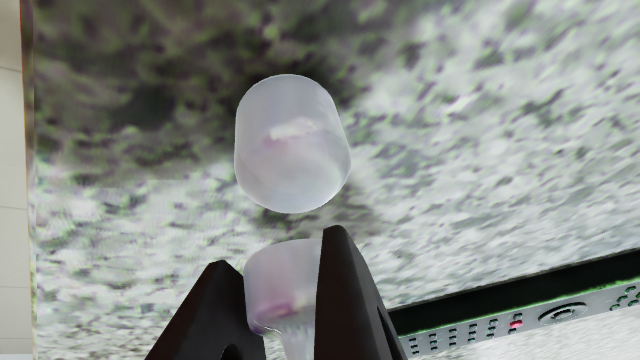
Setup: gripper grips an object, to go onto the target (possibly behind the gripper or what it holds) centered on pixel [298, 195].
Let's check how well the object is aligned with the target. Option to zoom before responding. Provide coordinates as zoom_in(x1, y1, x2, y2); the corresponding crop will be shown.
zoom_in(110, 60, 410, 360)
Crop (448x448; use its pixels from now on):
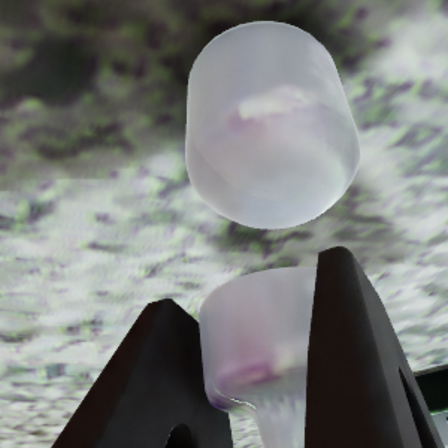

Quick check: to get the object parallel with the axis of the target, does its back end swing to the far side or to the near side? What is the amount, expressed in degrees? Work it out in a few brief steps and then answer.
Leading end at (279, 298)
10 mm back along its center line: (288, 369)
If it were straight, that would be at (288, 366)
The difference has a component of 3.7 px to the far side
At about 3.05 px/mm, that's 3.7 / 3.05 = 1.2 mm
Its back end leans asin(1.2 / 10) = 7° that way, so its leading end points to the near side
Answer: near side, 7°

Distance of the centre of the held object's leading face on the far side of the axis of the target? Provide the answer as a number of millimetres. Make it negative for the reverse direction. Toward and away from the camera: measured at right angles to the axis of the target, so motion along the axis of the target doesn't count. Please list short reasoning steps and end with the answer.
Leading end at (279, 298), target at (280, 202)
Gap along the axis ≈ 17.1 mm
Pushed straight on, it lands at (267, 204)
Its miss has a component of 0.0 px to the far side
Scale that way ≈ 3.83 px/mm
Offset = 0.0 / 3.83 = 0.0 mm
Answer: 0.0
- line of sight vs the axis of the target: 52°
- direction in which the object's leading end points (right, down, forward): [-0.15, -0.83, 0.54]
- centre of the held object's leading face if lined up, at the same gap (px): (294, 296)
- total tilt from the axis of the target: 7°
